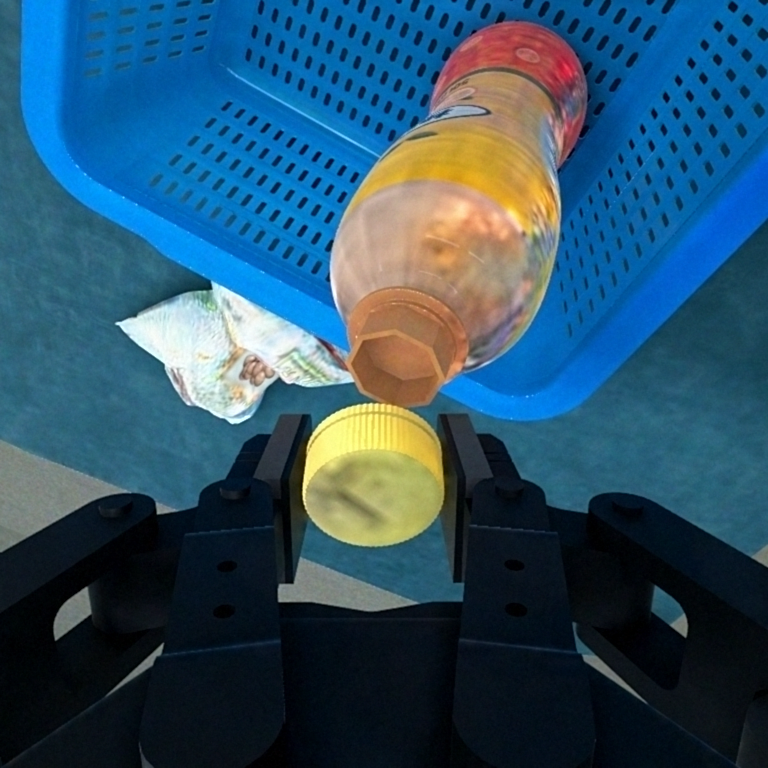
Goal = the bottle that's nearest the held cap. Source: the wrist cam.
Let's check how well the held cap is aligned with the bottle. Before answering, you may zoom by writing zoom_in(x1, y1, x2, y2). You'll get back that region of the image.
zoom_in(260, 270, 560, 570)
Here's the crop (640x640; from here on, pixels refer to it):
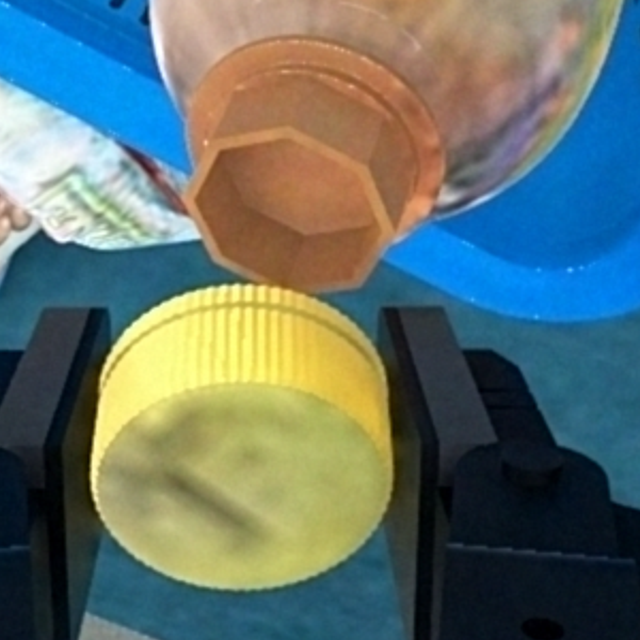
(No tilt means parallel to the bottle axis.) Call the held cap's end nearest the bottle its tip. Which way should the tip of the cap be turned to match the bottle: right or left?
Right
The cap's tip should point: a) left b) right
b
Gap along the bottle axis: 22.3 mm
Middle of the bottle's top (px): (286, 216)
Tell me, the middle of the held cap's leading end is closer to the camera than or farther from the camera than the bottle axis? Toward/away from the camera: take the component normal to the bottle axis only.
Farther
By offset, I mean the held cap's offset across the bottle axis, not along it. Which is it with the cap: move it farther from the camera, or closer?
Move it closer to the camera, 6.3 mm.
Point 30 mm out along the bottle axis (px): (210, 403)
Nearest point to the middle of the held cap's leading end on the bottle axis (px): (231, 350)
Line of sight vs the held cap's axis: 41°
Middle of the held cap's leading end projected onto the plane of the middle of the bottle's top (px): (295, 263)
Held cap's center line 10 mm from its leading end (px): (244, 465)
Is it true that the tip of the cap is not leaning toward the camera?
Yes
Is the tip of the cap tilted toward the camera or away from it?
away
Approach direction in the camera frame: [0.26, -0.63, 0.73]
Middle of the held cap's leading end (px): (243, 398)
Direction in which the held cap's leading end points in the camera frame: [-0.01, -0.58, 0.82]
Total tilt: 17°
